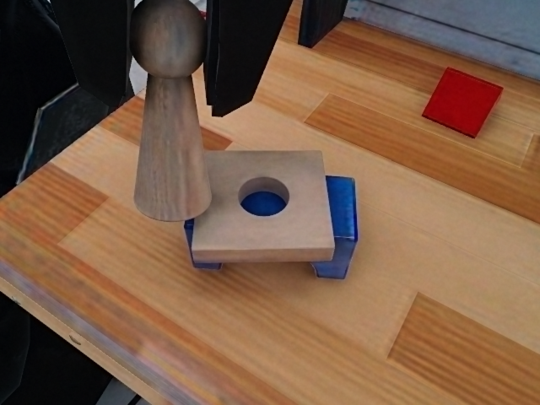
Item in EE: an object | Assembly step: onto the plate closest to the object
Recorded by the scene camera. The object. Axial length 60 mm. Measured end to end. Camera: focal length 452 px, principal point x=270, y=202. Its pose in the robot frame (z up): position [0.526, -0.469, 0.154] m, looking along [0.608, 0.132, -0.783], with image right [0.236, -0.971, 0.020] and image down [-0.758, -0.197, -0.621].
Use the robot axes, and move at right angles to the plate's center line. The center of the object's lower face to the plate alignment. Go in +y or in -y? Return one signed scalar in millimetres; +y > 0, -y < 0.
-25.3
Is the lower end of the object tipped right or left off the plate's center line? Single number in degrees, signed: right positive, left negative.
-7
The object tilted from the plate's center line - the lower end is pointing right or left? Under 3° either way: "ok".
left
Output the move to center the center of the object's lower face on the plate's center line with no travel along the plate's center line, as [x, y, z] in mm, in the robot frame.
[15.0, -25.3, 0.0]
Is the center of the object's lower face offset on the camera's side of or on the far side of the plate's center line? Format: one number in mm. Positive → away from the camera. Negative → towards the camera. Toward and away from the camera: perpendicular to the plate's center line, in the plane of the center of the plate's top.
-4.3
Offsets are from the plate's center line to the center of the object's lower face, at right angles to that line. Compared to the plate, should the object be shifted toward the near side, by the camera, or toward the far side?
Toward the far side, 4.3 mm.
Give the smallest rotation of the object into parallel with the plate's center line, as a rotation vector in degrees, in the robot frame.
[-2, -15, 0]
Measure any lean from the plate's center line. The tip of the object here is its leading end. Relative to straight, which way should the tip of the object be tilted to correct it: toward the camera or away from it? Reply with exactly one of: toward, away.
away
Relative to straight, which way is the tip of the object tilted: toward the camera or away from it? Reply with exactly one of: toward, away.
toward
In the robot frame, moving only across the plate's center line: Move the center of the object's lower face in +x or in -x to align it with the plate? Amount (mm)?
15.0 mm +x
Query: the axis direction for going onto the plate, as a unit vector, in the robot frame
[0.00, 0.00, -1.00]
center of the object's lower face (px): x=173, y=198
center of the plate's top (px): x=262, y=194
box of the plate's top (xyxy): [190, 149, 336, 249]
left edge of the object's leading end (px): x=133, y=198
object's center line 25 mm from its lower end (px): x=171, y=128
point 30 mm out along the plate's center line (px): x=263, y=129
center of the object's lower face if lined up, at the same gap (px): x=262, y=179
